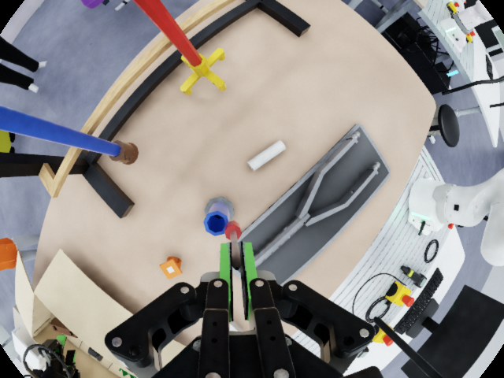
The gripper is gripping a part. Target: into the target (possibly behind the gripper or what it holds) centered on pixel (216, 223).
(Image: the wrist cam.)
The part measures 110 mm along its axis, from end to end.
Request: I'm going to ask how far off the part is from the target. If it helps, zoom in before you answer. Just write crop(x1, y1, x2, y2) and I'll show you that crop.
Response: crop(190, 180, 290, 280)
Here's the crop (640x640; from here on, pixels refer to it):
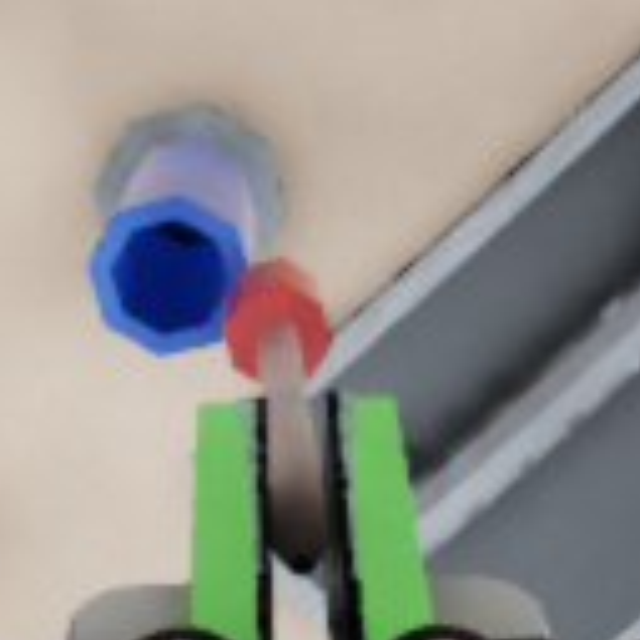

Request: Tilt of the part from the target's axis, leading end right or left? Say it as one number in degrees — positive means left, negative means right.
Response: 0.5

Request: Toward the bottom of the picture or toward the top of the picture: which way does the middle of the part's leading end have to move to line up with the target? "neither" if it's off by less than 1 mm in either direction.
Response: up

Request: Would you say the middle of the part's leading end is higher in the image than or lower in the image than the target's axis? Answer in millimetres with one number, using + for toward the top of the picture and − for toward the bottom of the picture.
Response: -5
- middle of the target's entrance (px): [170, 277]
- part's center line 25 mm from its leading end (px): [278, 344]
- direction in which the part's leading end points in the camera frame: [-0.12, -0.07, 0.99]
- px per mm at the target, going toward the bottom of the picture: 5.1

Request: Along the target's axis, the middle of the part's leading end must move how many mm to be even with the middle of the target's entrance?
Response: Can't tell exactly from nearly end-on: roughly 0 to 19 mm. A look from the side would settle it.
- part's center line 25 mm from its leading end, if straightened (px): [277, 345]
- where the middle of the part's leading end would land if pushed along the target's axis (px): [274, 302]
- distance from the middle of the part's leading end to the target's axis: 20 mm
